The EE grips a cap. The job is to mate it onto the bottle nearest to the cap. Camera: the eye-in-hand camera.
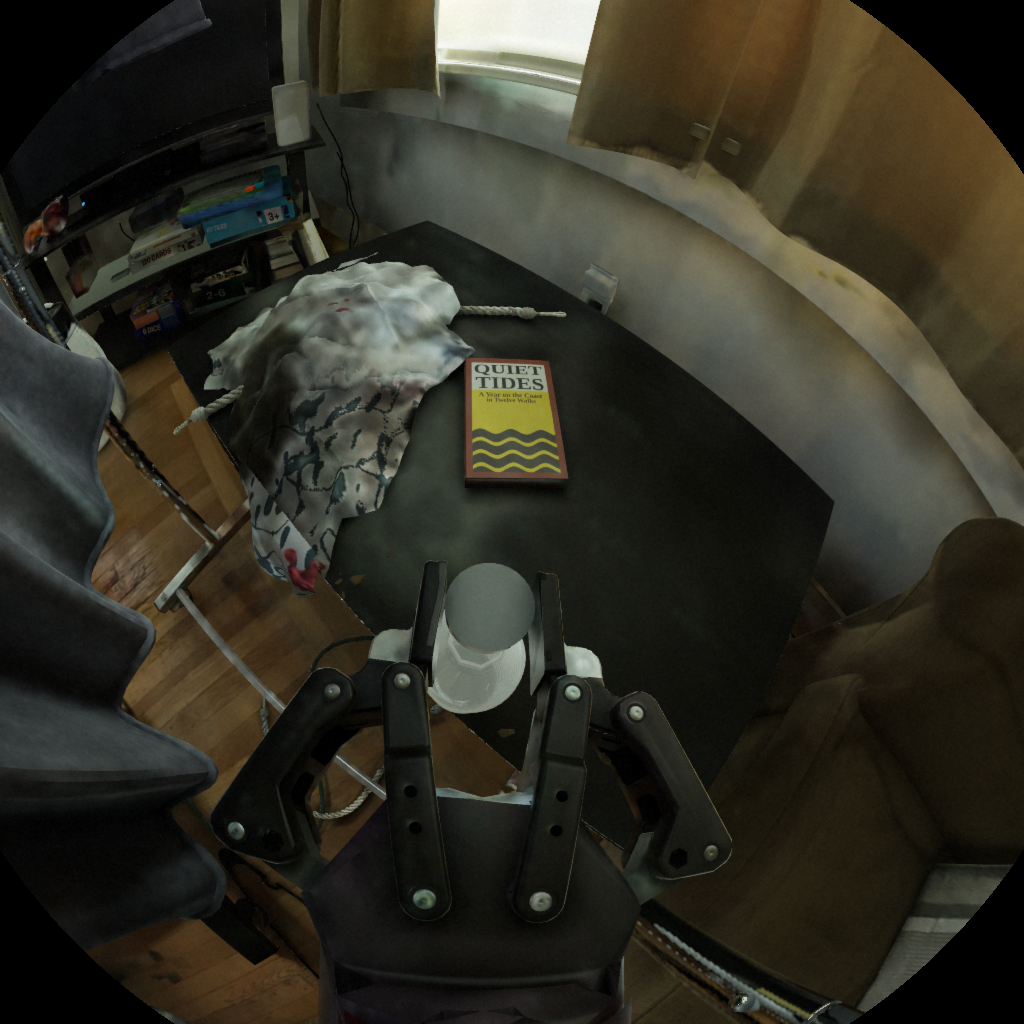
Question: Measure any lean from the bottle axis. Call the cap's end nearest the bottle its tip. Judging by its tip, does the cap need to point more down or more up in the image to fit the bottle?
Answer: down
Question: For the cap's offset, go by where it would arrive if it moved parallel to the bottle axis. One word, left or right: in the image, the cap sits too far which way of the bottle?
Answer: right
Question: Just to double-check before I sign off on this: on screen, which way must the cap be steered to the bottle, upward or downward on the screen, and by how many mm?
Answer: Downward, 4 mm
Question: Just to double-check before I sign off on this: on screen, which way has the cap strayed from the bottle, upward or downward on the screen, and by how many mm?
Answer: Upward, 4 mm
